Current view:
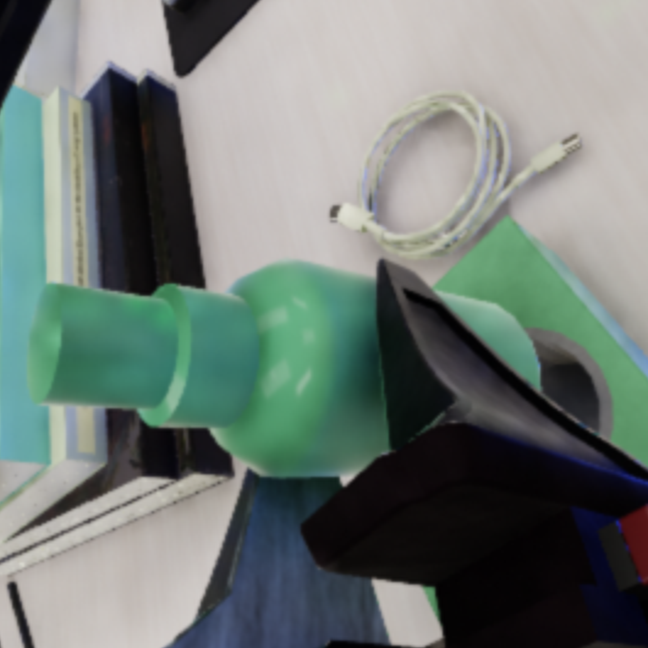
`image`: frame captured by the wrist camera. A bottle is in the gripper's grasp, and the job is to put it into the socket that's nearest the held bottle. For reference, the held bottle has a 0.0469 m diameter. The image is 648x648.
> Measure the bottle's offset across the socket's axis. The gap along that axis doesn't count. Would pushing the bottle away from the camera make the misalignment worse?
Yes
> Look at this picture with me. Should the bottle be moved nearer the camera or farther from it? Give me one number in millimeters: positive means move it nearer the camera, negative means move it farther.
+3.7 mm
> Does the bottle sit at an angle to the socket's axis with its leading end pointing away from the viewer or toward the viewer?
Toward
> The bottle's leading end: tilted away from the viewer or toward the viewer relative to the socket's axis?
Toward
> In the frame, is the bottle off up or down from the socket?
up
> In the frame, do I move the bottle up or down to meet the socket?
down
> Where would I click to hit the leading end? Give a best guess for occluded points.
(472, 386)
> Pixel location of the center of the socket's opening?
(519, 416)
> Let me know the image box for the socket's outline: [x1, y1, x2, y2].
[451, 339, 599, 497]
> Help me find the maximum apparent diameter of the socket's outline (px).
160
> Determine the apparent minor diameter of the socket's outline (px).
147
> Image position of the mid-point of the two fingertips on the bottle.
(344, 337)
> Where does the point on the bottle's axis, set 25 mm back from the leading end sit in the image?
(407, 379)
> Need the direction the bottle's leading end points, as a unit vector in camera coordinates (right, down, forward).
[0.77, 0.11, 0.62]
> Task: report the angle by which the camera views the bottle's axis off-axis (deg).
41
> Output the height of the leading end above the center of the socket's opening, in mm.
25.1
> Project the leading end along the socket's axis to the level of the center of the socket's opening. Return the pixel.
(513, 400)
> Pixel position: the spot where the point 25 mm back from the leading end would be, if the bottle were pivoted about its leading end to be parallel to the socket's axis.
(422, 368)
